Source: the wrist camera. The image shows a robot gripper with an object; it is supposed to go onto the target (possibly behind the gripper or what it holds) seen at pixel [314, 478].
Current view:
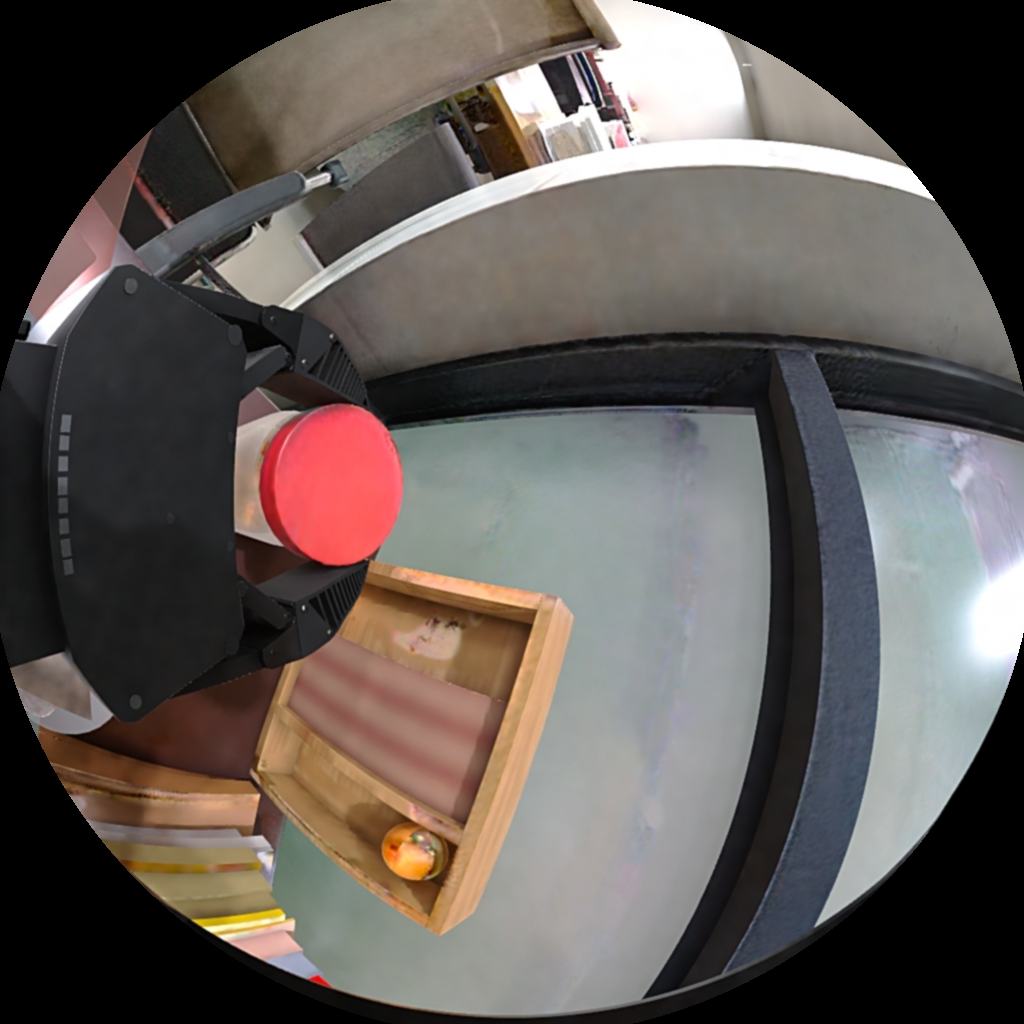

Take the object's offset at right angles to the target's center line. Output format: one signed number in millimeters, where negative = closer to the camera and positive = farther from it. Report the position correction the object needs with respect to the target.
-3.8
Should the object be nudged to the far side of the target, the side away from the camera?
No
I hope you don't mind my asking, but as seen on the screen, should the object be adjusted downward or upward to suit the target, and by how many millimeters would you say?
Upward, 3.1 mm
